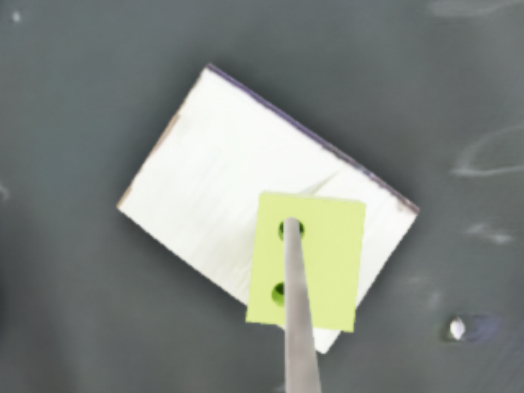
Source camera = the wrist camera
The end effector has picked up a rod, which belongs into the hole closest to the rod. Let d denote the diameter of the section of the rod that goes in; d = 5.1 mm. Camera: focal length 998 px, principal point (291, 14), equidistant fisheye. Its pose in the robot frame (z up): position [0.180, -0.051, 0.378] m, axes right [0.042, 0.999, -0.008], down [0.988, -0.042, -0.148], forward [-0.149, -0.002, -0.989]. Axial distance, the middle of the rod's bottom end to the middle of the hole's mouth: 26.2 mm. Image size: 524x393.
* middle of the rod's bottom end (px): (291, 224)
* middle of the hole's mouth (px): (291, 231)
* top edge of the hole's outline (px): (291, 217)
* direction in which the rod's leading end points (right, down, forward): [-0.01, 0.07, 1.00]
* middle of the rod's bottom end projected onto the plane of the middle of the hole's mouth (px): (291, 219)
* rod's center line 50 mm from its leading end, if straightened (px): (289, 236)

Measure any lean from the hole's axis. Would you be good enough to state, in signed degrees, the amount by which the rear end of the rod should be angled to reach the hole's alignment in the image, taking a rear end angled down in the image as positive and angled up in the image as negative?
-5°

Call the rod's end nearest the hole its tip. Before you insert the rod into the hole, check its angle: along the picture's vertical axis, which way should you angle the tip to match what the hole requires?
Down

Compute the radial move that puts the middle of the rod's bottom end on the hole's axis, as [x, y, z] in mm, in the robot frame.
[3.9, -0.4, 0.0]

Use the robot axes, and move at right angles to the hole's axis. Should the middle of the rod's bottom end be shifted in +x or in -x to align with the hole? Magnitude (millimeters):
+x, 4 mm

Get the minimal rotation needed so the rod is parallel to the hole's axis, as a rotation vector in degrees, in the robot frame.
[1, -5, 0]

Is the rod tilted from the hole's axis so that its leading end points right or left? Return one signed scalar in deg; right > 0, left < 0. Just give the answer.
-1

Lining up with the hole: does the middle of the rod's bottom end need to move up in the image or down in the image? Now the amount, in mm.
down, 4 mm

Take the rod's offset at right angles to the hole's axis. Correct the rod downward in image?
Yes

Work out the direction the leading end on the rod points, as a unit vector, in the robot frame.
[-0.08, -0.01, -1.00]

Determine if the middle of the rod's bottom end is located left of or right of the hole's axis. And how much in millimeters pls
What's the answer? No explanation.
0 mm
